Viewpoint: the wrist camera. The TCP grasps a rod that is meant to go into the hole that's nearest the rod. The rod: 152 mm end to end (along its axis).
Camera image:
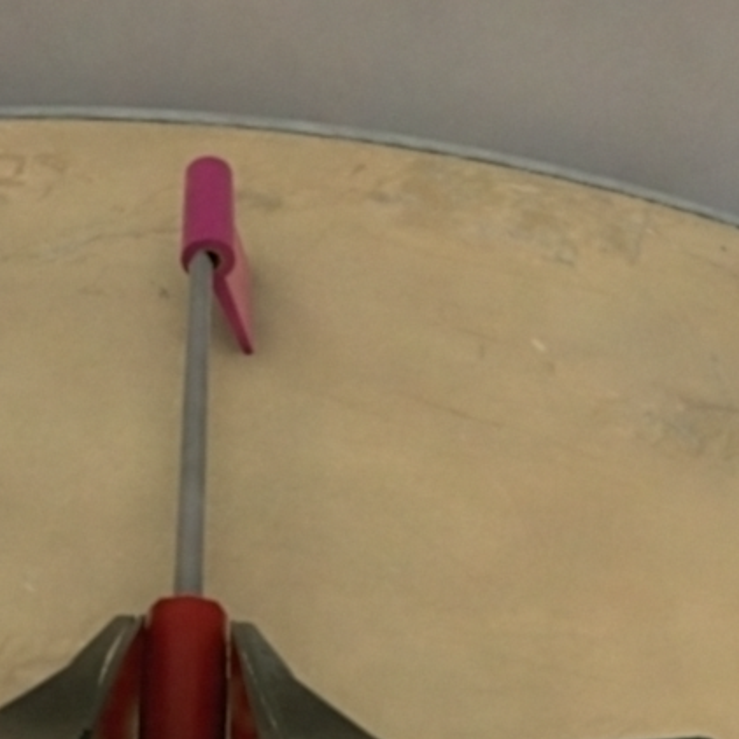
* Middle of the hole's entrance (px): [208, 260]
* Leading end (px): [201, 252]
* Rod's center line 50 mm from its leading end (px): [196, 369]
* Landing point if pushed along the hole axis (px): [201, 250]
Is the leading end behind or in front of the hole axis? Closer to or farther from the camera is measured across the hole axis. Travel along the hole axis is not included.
In front
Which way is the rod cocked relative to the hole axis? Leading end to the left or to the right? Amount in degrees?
Right, 1 degree
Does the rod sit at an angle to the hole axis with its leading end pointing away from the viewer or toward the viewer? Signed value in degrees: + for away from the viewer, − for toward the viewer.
0
